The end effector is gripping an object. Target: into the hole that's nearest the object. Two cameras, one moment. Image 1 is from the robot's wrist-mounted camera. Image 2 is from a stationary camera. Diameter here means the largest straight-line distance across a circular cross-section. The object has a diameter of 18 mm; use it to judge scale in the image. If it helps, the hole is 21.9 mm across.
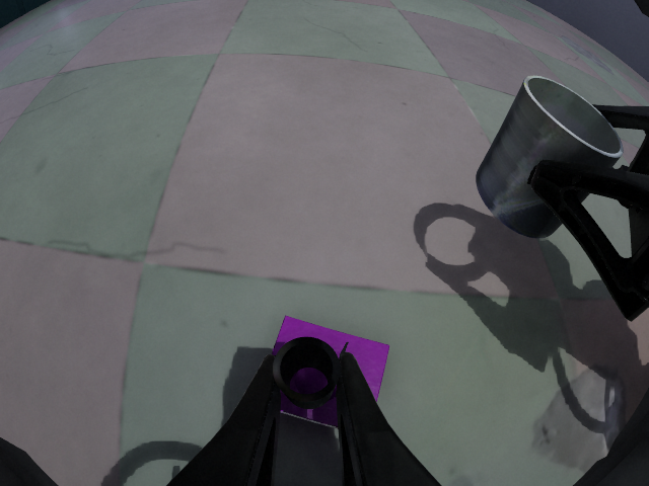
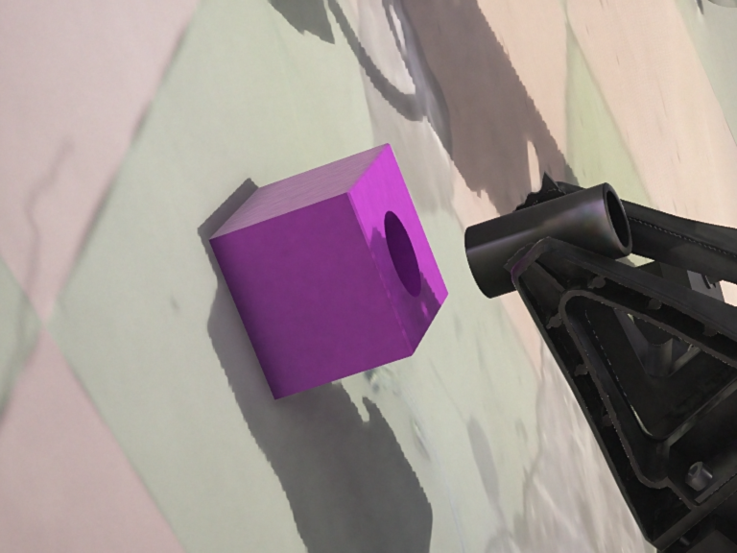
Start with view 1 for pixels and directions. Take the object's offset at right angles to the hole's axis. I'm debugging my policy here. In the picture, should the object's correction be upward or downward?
Upward
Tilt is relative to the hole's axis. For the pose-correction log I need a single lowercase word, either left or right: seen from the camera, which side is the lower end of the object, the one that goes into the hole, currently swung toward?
right
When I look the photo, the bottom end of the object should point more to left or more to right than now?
left
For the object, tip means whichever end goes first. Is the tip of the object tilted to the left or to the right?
The tip is tilted to the right.
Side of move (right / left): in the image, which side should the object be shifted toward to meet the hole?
Right
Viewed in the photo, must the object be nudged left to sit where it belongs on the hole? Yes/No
No
